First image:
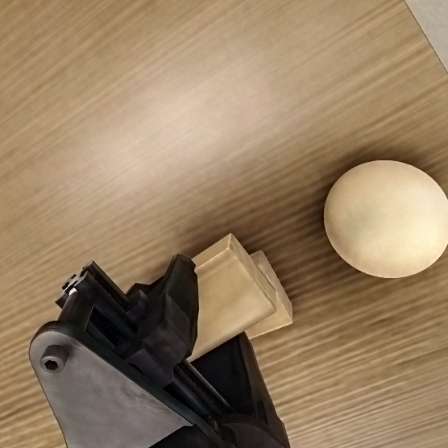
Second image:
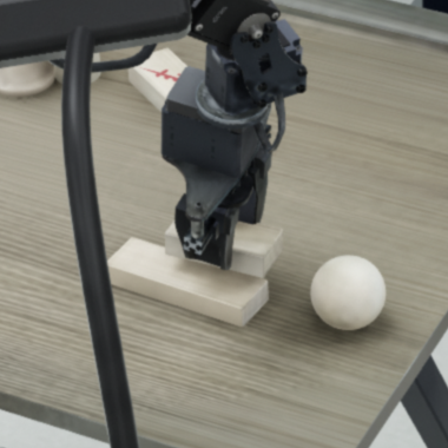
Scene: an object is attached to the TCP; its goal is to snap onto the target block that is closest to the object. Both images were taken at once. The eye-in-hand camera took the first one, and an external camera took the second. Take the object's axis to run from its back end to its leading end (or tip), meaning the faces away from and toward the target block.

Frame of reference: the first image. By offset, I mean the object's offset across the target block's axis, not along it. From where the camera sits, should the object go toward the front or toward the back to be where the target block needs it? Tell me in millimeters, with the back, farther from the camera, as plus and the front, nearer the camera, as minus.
+23 mm
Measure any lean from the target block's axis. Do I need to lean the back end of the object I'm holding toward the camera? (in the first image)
No.
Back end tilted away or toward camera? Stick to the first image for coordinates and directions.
toward
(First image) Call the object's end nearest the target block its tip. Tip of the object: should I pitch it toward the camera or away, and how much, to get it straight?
Toward, 2.3°
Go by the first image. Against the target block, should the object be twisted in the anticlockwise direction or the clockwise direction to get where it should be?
clockwise
